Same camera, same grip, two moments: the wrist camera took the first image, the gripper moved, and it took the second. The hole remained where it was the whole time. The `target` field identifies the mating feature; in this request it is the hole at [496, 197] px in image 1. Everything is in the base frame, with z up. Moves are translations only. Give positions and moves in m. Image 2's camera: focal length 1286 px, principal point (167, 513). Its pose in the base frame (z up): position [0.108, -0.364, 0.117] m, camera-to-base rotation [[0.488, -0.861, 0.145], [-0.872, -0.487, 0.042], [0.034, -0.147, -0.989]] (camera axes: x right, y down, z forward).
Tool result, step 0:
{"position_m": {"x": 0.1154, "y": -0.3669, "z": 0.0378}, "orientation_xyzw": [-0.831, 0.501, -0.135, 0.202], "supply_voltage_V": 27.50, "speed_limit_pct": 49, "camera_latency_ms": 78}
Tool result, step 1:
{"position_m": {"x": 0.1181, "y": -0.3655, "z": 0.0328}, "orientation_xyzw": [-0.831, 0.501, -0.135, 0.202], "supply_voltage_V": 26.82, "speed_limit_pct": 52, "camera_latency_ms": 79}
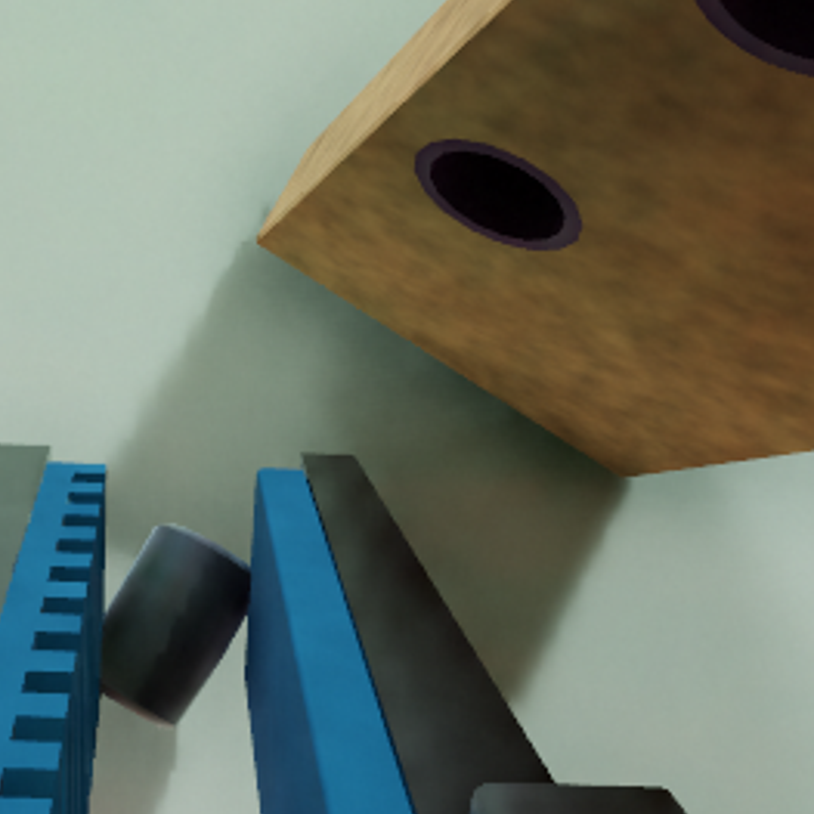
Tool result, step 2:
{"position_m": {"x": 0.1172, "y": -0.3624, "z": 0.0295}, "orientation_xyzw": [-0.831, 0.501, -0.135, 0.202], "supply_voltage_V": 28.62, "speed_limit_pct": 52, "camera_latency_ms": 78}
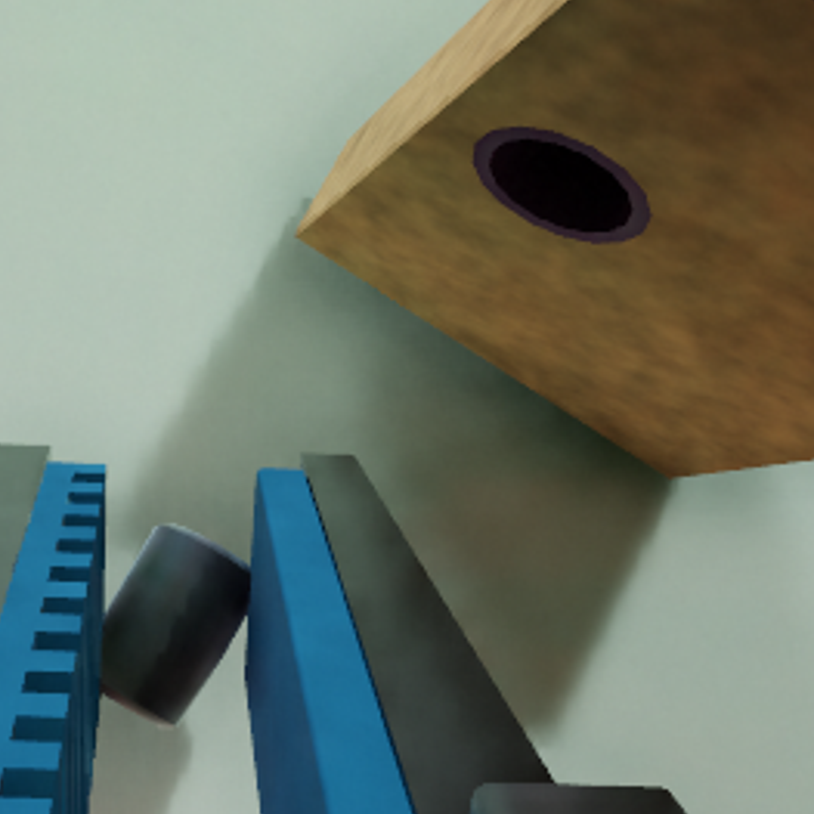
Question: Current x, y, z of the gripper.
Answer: {"x": 0.1172, "y": -0.3624, "z": 0.0295}
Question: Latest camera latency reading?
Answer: 78 ms
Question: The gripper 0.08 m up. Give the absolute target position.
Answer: {"x": 0.1172, "y": -0.3624, "z": 0.1095}
